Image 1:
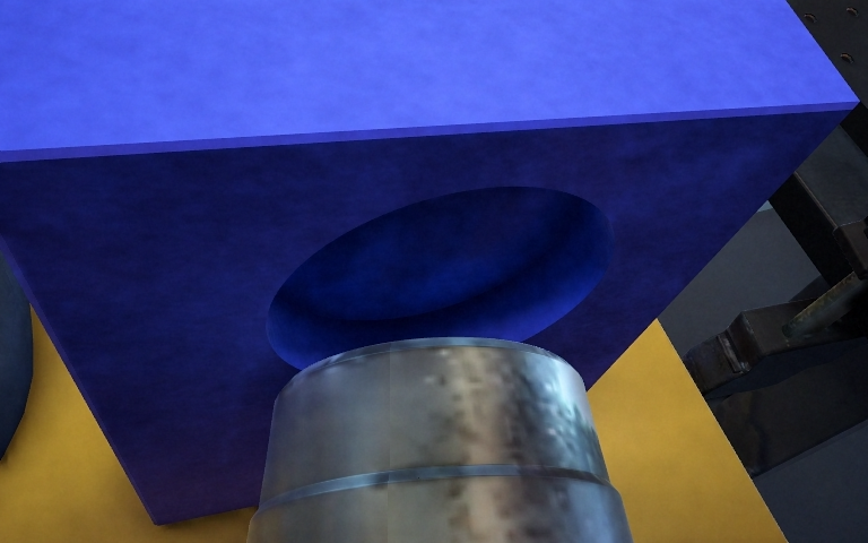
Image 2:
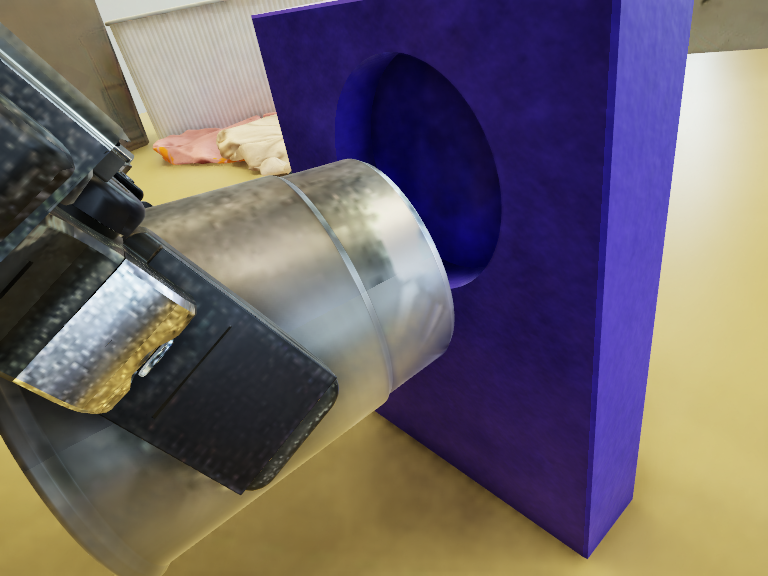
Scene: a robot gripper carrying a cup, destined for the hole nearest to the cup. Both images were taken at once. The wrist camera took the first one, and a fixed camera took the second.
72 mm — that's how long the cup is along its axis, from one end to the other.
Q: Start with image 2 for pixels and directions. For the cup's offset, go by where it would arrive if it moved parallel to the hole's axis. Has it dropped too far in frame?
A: Yes
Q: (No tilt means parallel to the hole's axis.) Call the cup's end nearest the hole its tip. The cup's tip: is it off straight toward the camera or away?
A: Toward, by 11°.
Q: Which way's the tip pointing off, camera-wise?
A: Toward the camera.
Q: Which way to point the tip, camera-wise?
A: Away from the camera.
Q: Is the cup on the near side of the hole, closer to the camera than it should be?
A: No
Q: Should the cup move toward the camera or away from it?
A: toward
